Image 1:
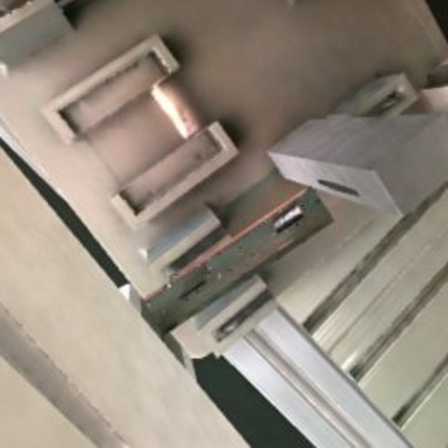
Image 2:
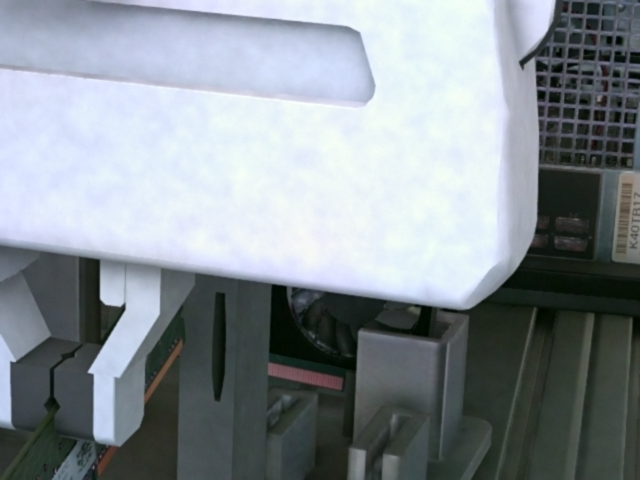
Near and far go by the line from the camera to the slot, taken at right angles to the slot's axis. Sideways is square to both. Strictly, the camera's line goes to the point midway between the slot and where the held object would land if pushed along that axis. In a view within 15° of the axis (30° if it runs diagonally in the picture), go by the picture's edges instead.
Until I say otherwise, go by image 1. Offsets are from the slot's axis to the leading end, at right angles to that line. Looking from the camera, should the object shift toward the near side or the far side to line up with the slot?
Far side
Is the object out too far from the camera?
No
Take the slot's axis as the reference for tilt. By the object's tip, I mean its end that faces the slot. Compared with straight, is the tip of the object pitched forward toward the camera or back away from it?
The tip is pitched forward toward the camera.
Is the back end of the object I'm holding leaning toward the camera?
No.
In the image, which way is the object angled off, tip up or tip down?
Tip down
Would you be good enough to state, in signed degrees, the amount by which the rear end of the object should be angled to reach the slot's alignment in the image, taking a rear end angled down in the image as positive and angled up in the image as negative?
+4°
